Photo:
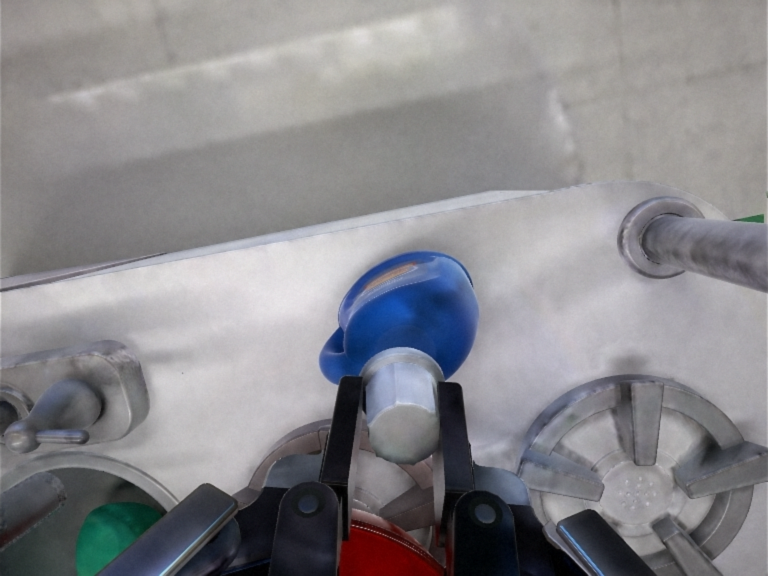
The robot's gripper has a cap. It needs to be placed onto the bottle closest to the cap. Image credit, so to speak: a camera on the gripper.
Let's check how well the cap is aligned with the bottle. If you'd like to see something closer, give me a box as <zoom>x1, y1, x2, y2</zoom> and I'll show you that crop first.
<zoom>270, 270, 490, 490</zoom>
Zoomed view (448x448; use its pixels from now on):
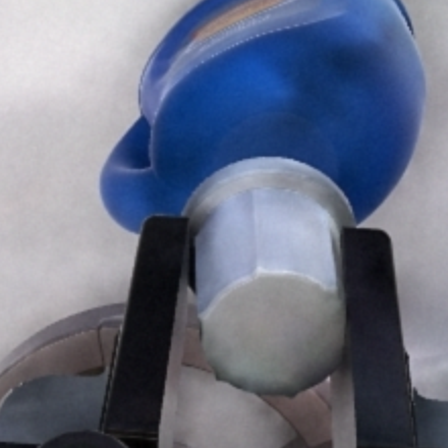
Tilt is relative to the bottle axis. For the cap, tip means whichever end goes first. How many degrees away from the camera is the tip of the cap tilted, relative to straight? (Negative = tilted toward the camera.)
-10°
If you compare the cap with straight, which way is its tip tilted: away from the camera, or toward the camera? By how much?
Toward the camera, 10 degrees
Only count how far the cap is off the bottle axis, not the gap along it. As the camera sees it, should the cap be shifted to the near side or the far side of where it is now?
the far side
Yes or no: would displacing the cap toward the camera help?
No
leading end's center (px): (266, 234)
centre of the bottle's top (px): (273, 172)
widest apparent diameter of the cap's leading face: 177 px
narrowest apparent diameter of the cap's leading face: 153 px
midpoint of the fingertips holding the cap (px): (263, 270)
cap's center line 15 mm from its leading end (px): (272, 295)
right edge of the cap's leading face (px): (355, 238)
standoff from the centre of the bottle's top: 33.1 mm
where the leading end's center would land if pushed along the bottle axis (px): (273, 163)
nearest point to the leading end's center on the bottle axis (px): (267, 244)
